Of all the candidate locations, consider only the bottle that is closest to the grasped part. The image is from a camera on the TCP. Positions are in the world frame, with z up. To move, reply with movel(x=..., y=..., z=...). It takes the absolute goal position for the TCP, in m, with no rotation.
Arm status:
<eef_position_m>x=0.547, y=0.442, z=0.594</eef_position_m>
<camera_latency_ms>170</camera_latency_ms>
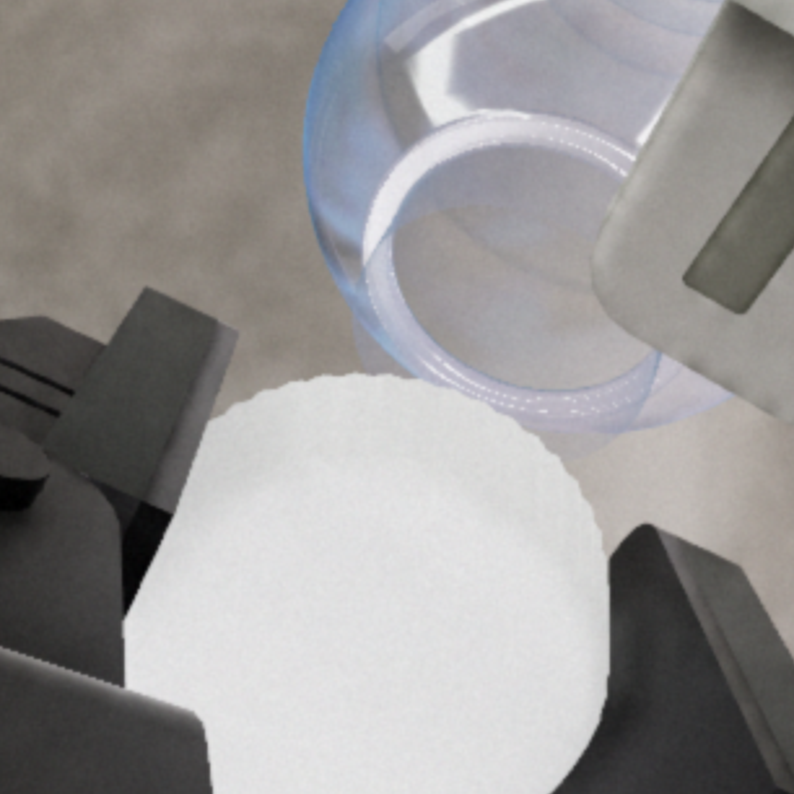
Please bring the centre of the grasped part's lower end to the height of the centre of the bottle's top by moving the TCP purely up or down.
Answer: movel(x=0.547, y=0.442, z=0.553)
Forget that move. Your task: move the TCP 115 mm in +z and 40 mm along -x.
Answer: movel(x=0.507, y=0.442, z=0.709)
